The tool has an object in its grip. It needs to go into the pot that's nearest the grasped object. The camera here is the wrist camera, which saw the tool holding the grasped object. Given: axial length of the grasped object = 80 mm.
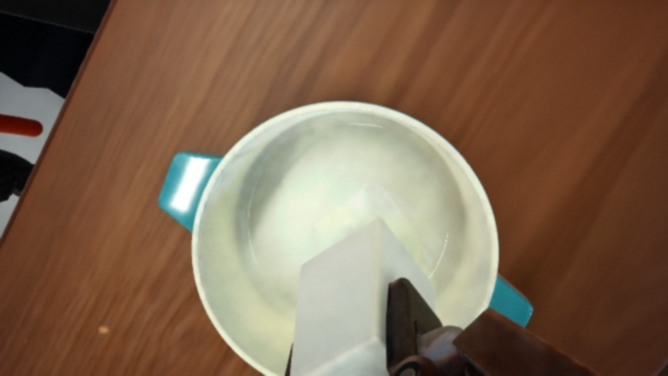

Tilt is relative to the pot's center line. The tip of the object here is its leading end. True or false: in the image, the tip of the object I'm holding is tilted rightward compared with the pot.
False

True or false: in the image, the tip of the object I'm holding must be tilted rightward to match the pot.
True
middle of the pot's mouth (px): x=340, y=258

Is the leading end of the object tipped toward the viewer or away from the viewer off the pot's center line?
toward

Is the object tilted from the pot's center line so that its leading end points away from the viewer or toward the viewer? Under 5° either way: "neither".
toward
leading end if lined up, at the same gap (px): x=336, y=275

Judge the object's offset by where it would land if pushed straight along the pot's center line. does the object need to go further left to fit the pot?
yes

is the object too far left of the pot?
no
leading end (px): x=367, y=275
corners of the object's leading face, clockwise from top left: x=299, y=264, x=380, y=214, x=436, y=287, x=356, y=330

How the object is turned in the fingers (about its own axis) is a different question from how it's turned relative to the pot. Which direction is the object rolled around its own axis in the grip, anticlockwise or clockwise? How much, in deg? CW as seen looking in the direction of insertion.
clockwise, 1°
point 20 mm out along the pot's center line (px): x=336, y=275
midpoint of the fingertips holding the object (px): x=366, y=329
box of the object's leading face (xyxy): [299, 214, 436, 330]
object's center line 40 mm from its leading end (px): x=366, y=352
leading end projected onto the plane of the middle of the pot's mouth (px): x=368, y=259
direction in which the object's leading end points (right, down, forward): [0.07, -0.39, 0.92]

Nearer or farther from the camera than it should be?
nearer

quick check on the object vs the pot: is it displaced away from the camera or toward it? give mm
toward the camera, 2 mm
